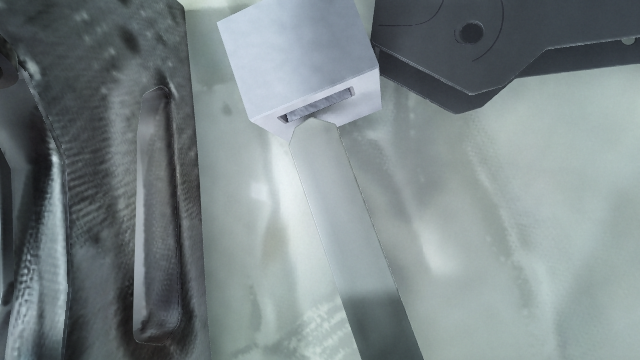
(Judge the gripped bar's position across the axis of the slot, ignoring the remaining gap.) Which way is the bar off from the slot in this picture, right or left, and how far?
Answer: Left, 4 mm
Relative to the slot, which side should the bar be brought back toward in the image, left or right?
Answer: Right
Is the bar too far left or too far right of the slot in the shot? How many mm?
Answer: Left, 4 mm
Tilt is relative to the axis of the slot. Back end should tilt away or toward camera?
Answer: away
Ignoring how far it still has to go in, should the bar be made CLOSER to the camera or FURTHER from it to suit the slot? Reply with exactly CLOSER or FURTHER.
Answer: CLOSER
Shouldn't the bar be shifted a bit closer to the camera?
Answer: Yes
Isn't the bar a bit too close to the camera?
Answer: No
